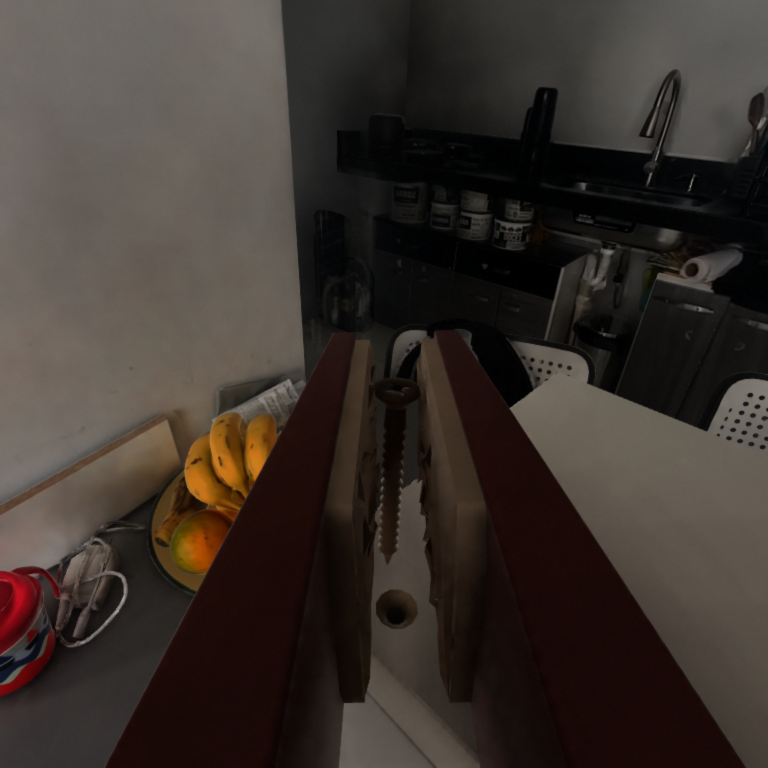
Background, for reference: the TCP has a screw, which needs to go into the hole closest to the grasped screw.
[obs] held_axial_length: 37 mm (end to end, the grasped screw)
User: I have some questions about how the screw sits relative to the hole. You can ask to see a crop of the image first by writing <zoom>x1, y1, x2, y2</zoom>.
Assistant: <zoom>240, 410, 500, 670</zoom>
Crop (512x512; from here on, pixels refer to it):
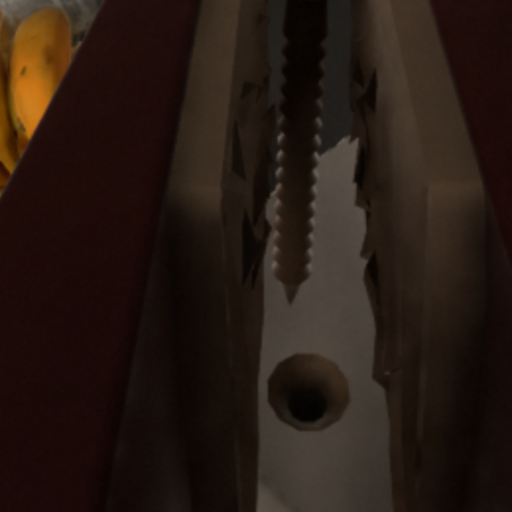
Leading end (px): [289, 307]
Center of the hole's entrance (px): [308, 390]
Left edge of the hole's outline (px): [273, 387]
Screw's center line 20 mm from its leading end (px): [299, 134]
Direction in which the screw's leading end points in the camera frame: [-0.04, 0.89, 0.46]
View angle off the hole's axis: 32 deg
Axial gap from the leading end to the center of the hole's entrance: 6.6 mm
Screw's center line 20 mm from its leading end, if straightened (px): [299, 149]
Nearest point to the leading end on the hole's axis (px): [312, 347]
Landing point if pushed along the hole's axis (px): [286, 350]
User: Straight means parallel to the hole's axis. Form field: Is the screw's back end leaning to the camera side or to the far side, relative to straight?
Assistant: The back end leans 5° to the far side.
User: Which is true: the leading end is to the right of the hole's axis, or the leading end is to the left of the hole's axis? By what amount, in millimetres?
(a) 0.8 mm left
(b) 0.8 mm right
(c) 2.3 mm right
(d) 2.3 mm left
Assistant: d
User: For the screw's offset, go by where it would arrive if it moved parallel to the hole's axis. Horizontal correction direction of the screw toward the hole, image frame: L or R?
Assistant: R
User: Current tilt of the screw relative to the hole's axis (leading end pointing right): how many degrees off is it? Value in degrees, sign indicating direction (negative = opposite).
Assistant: 0
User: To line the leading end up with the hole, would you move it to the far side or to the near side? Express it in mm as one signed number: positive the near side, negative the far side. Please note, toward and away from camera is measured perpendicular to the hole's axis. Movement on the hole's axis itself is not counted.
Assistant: +3.9
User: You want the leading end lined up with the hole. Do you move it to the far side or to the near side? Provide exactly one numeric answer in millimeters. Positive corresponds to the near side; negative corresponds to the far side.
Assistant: +3.9
